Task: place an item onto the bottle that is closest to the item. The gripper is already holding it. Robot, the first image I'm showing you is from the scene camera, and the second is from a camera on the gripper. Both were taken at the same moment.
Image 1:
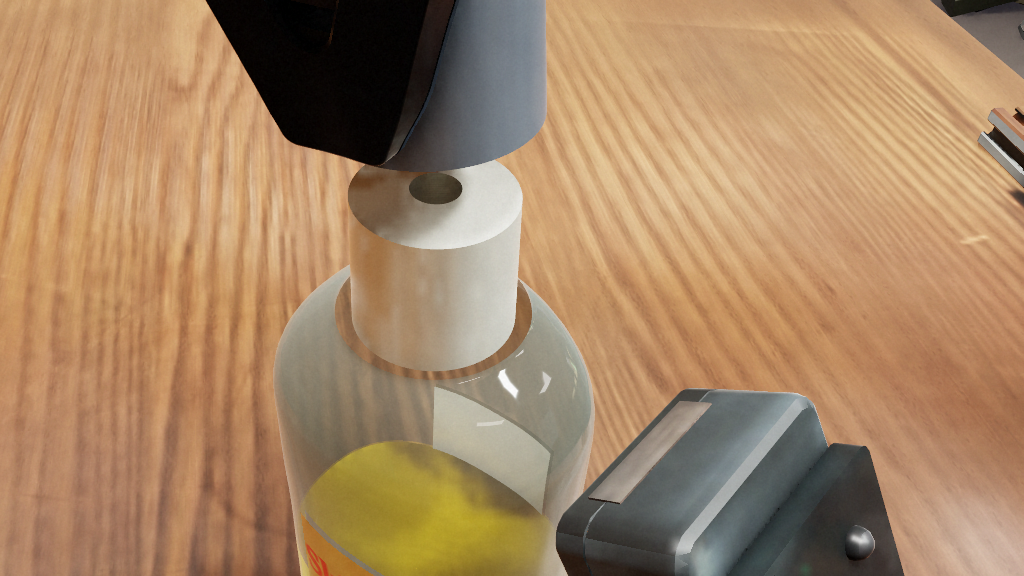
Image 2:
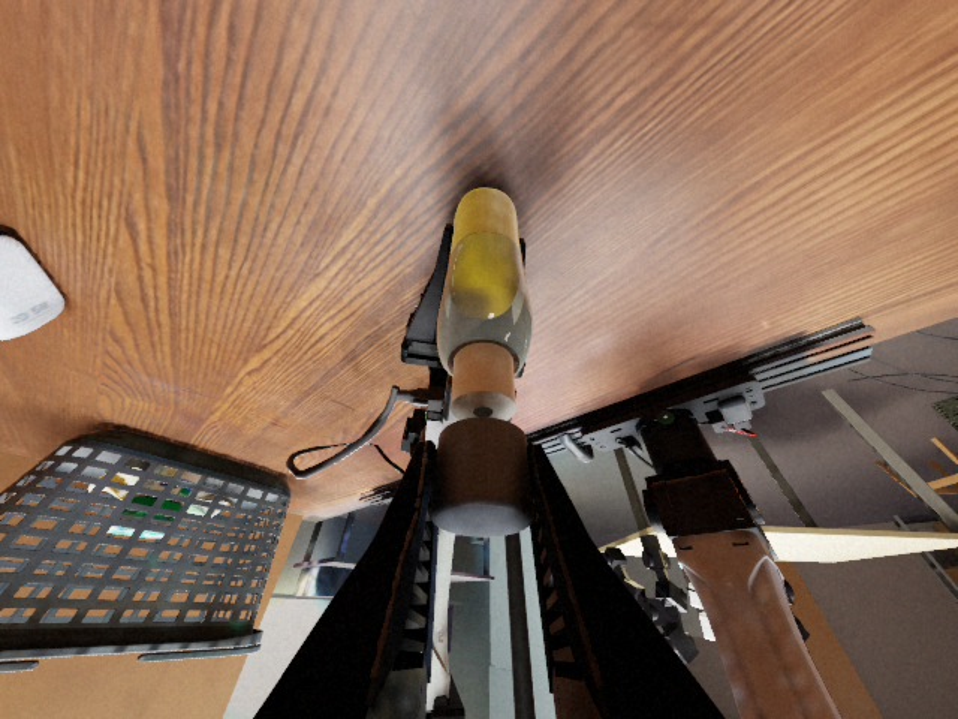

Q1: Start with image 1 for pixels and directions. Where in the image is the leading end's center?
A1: (432, 110)
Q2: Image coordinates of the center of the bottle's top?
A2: (435, 188)
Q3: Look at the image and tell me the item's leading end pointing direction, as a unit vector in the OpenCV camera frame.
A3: [0.01, 0.77, 0.63]
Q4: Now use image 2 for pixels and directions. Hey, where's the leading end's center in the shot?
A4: (482, 443)
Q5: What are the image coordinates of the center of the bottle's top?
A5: (483, 411)
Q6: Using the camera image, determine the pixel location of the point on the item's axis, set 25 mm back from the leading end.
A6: (482, 518)
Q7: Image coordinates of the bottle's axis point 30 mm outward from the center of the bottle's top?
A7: (482, 491)
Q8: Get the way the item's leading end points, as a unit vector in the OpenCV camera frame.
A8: [0.01, -0.69, 0.73]
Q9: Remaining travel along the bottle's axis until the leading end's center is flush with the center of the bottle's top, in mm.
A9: 13.4 mm
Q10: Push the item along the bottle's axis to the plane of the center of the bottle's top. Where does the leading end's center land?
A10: (482, 411)
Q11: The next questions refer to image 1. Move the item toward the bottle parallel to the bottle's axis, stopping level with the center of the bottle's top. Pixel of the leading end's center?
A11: (431, 187)
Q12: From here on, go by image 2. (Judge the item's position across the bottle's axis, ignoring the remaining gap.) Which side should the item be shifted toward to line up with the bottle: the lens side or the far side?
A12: the far side
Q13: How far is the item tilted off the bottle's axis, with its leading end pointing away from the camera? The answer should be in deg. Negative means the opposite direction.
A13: 5
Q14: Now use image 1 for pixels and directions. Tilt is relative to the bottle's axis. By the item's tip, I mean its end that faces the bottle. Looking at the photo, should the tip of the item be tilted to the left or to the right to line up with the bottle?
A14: To the left.
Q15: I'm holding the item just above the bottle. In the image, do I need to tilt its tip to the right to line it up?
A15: No
